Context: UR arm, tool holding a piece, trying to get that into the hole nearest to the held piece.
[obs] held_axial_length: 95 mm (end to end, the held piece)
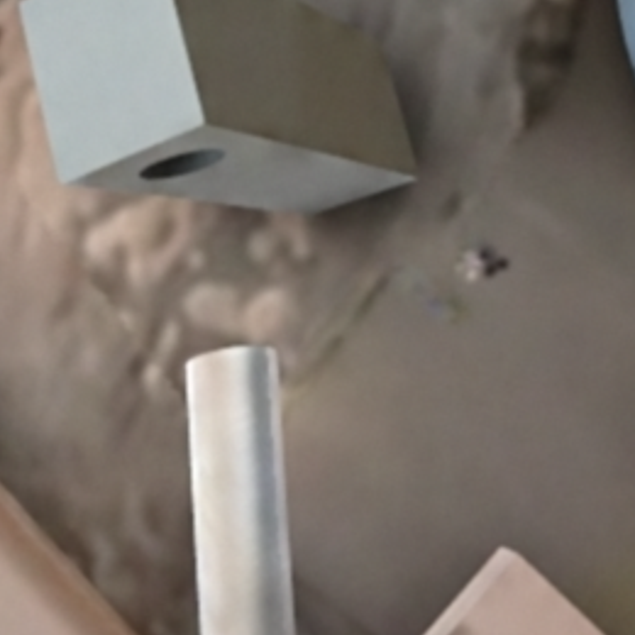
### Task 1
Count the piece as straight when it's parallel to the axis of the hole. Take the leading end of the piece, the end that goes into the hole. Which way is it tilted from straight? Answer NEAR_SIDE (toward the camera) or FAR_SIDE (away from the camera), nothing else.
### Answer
FAR_SIDE
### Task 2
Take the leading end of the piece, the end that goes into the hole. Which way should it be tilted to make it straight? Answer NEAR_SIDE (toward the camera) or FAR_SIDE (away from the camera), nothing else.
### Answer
NEAR_SIDE
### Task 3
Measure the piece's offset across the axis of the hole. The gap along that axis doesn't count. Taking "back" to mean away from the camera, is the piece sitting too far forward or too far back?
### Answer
too far forward
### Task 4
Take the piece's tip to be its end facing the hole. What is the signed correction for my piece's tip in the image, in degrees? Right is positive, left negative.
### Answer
-10°
